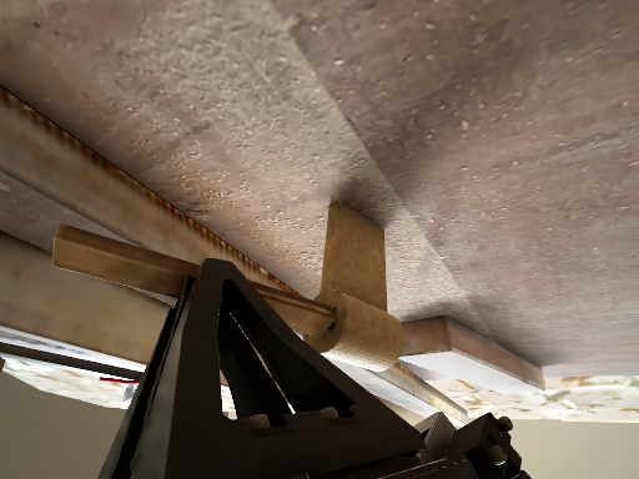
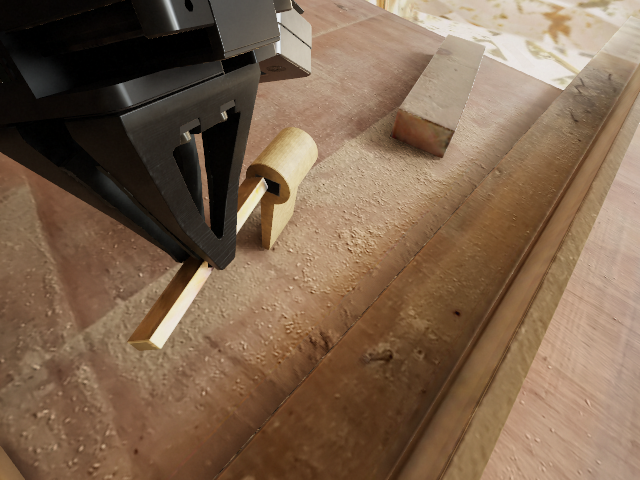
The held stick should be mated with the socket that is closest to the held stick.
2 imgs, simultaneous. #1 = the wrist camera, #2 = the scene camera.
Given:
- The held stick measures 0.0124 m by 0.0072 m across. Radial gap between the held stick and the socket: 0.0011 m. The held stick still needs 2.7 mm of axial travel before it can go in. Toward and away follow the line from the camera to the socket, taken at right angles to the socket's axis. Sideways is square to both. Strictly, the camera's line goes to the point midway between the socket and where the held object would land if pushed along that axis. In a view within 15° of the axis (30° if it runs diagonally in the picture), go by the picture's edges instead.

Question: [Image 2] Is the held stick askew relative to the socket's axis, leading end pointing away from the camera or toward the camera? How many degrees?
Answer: away, 3°
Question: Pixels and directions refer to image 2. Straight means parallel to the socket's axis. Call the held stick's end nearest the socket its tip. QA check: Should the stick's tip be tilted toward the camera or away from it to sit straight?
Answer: The tip should be tilted 3° toward the camera.
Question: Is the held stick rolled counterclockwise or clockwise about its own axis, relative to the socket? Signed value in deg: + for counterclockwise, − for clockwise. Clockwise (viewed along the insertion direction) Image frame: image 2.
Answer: 29
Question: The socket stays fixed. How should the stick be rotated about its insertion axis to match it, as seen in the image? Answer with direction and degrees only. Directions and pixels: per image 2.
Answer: clockwise 29 degrees
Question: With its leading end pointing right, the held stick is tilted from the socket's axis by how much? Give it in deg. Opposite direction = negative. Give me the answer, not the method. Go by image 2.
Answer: -3
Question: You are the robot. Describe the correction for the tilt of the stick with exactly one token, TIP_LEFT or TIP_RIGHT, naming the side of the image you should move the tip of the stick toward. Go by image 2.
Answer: TIP_RIGHT
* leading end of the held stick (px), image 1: (326, 322)
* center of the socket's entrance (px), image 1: (323, 320)
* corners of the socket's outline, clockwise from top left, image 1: (313, 313), (335, 306), (334, 328), (311, 333)
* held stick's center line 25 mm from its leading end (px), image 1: (276, 307)
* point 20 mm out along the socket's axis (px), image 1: (287, 307)
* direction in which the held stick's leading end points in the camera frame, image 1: [0.78, 0.34, 0.53]
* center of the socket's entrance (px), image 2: (267, 185)
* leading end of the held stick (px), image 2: (257, 182)
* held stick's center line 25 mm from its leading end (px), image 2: (236, 212)
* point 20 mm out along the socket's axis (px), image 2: (249, 208)
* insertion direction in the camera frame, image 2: [0.39, -0.70, 0.60]
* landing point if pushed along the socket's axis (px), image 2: (259, 179)
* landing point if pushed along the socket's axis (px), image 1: (331, 323)
